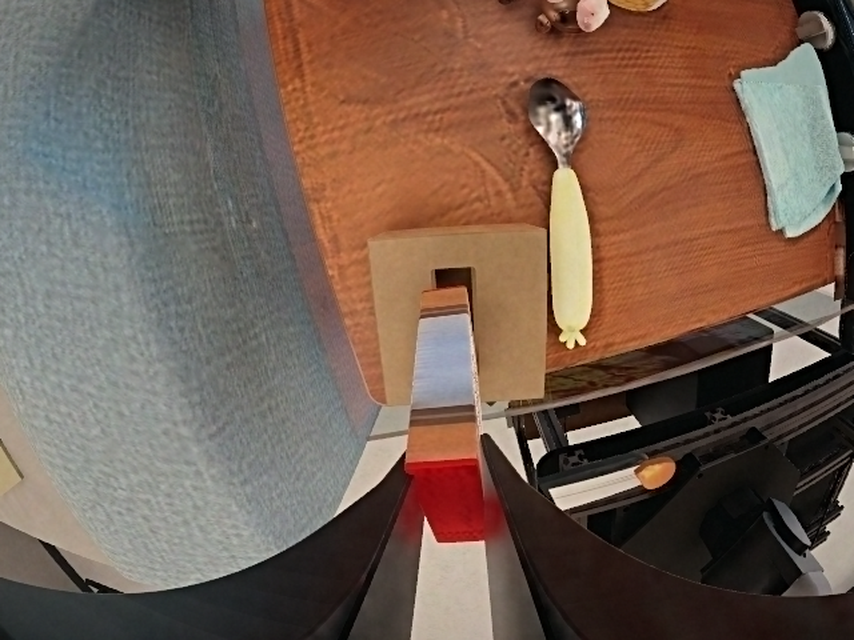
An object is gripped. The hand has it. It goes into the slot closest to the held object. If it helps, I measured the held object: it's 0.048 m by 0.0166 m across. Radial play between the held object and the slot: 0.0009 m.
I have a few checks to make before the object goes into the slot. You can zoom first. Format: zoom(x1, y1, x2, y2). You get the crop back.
zoom(310, 190, 700, 580)
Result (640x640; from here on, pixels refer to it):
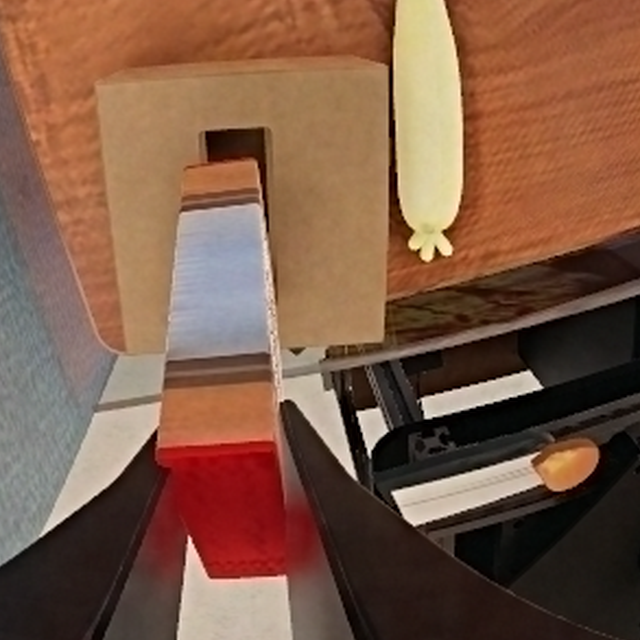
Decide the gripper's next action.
Swing the object's rear end 18.7° towards the camera, pivoting on its leading end. Turn it 4.9° clockwise, as seen from its rear end. Move the object 1.7 mm right and 1.6 mm towards the camera. Then push it straight in.
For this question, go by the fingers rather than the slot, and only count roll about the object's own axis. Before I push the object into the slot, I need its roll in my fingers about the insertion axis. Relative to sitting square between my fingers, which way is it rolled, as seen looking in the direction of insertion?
Counterclockwise
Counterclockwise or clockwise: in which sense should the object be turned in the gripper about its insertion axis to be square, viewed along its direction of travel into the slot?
Clockwise
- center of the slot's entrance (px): [240, 223]
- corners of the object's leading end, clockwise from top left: [183, 164], [256, 155], [276, 308], [215, 314]
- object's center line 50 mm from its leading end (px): [235, 409]
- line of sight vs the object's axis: 38.8°
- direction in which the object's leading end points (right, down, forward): [0.04, -0.59, 0.81]
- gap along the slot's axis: 9.9 mm
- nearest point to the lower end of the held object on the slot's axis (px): [240, 236]
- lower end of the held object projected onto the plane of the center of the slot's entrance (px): [233, 229]
